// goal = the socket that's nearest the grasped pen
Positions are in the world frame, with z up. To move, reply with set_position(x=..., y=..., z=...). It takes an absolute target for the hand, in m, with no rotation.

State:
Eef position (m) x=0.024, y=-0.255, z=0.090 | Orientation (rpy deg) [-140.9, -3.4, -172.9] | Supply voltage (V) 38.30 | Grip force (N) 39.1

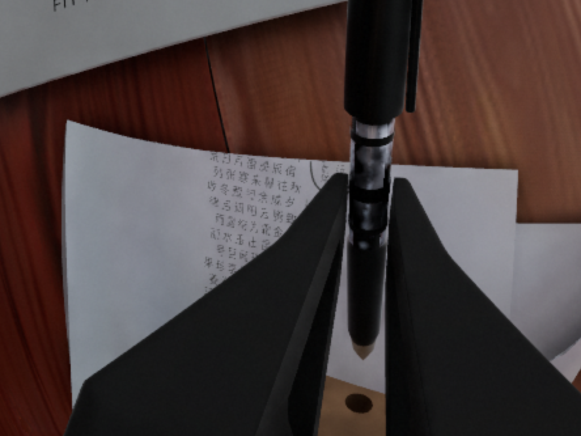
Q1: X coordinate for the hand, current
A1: 0.024
